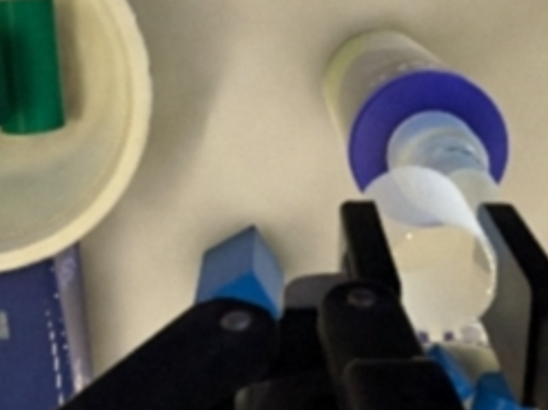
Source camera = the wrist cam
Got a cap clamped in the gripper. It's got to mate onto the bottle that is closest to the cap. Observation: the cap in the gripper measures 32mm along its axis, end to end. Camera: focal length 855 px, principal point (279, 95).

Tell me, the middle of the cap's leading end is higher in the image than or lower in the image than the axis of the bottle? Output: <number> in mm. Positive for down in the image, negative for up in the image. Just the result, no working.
-7

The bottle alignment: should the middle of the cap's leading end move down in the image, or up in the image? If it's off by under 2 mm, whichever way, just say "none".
down

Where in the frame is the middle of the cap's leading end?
(410, 221)

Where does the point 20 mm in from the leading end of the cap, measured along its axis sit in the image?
(428, 255)

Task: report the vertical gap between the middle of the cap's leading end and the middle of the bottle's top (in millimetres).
36

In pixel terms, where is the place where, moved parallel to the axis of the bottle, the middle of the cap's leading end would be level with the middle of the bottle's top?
(388, 176)

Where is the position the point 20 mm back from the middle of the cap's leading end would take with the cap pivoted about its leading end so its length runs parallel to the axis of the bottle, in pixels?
(427, 255)
